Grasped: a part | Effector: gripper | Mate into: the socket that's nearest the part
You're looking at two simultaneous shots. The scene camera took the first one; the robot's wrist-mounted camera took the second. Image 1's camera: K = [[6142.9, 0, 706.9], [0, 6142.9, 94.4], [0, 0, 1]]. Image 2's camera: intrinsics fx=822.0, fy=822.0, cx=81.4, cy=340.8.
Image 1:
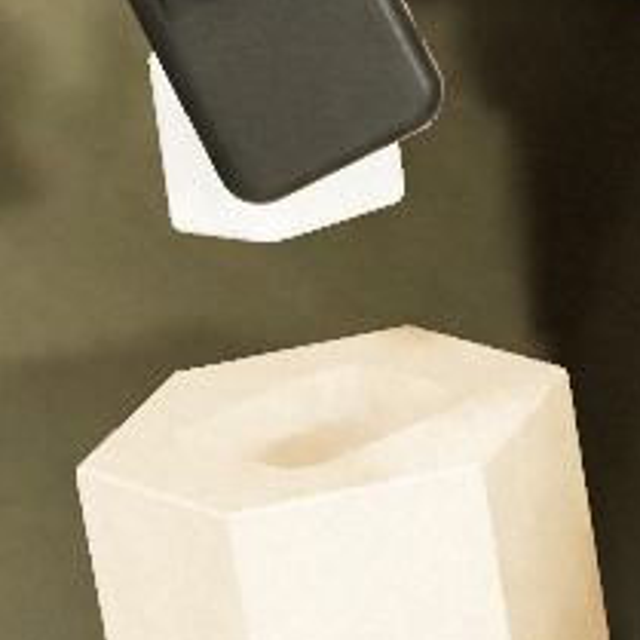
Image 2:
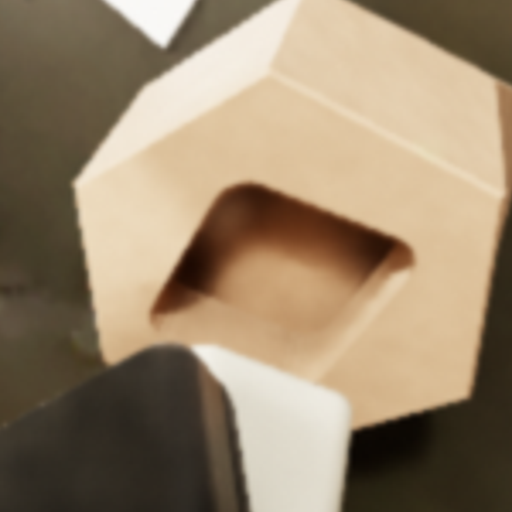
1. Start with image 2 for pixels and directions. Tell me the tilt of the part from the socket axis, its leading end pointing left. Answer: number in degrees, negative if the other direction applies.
1
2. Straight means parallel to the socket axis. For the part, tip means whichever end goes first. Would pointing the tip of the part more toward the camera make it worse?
Yes
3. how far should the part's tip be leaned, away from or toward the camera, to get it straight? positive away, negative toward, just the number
+4°
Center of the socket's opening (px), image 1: (322, 416)
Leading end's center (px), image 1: (289, 215)
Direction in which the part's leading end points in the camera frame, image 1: [0.11, 0.96, 0.24]
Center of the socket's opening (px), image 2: (270, 293)
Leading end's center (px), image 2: (231, 422)
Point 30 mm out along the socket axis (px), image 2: (207, 510)
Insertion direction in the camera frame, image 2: [0.33, -0.60, 0.73]
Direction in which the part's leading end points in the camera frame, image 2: [0.32, -0.66, 0.68]
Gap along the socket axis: 20 mm
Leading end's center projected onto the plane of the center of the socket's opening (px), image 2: (269, 292)
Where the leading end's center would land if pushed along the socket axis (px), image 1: (323, 416)
